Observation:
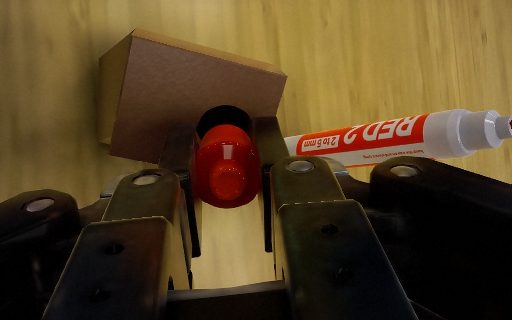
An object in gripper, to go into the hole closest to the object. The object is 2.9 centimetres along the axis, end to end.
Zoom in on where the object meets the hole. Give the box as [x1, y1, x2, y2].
[160, 60, 310, 210]
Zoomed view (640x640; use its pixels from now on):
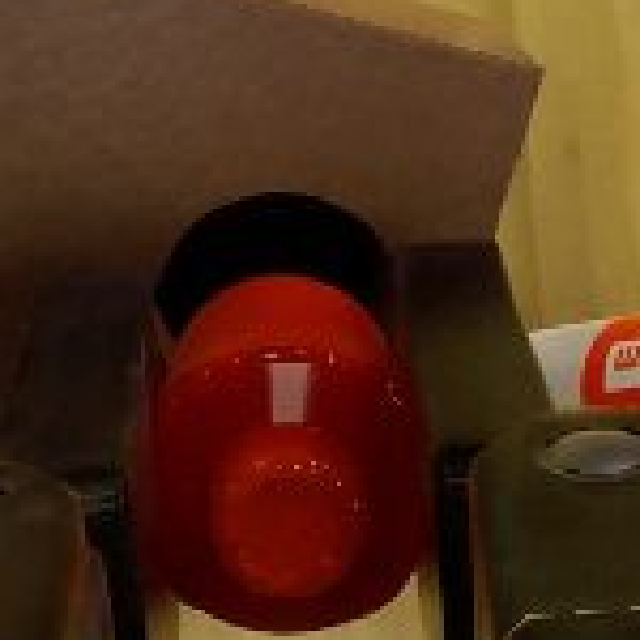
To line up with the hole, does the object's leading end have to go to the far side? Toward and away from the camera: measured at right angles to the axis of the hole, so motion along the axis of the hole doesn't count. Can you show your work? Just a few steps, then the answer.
Leading end at (282, 380), hole at (280, 314)
Gap along the axis ≈ 3.5 mm
Pushed straight in, it lands at (278, 363)
Its miss has a component of 46.5 px to the far side
Scale that way ≈ 13.21 px/mm
Offset = 46.5 / 13.21 = 3.5 mm
Final answer: No
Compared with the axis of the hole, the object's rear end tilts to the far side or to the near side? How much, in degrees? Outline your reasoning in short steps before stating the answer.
If it were straight, the object would be seen about 21° from end-on
It's seen about 17° from end-on
Its rear end leans 21 - 17 = 4° to the near side, so its leading end points to the far side
Final answer: Near side, 4°
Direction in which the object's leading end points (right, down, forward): [-0.07, -0.32, 0.95]
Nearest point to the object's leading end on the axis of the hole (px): (285, 329)
